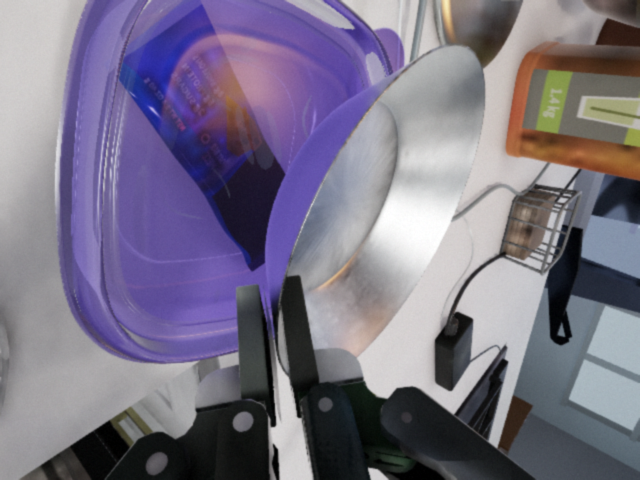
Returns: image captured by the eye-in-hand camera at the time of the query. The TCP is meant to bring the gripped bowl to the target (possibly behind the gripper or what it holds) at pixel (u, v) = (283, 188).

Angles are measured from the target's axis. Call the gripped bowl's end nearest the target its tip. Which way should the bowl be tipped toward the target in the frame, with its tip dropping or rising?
dropping
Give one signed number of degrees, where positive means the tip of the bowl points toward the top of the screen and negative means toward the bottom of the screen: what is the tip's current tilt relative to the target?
6.6
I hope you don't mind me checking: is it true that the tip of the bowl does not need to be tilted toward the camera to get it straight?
Yes
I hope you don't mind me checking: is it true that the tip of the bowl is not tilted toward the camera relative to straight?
No
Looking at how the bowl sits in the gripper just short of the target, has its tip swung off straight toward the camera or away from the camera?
Its tip has swung 7.5° toward the camera.
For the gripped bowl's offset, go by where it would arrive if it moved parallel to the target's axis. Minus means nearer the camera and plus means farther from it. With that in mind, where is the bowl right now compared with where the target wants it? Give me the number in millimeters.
+4 mm
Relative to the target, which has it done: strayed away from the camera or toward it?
away
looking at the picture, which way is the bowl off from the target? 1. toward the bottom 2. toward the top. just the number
2
